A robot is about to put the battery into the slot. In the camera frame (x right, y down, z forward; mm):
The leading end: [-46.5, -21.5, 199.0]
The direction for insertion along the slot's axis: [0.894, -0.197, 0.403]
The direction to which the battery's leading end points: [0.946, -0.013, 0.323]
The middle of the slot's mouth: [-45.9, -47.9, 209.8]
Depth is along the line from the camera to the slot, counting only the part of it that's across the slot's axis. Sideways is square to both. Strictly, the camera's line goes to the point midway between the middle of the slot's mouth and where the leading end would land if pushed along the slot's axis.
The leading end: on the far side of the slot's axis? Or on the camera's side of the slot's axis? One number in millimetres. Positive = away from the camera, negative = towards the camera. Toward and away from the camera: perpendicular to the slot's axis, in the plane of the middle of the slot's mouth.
-13

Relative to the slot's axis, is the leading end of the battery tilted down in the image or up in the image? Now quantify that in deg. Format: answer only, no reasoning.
10° down

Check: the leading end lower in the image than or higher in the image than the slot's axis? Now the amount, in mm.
24 mm lower

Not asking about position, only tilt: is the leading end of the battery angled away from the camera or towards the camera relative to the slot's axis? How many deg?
7° towards
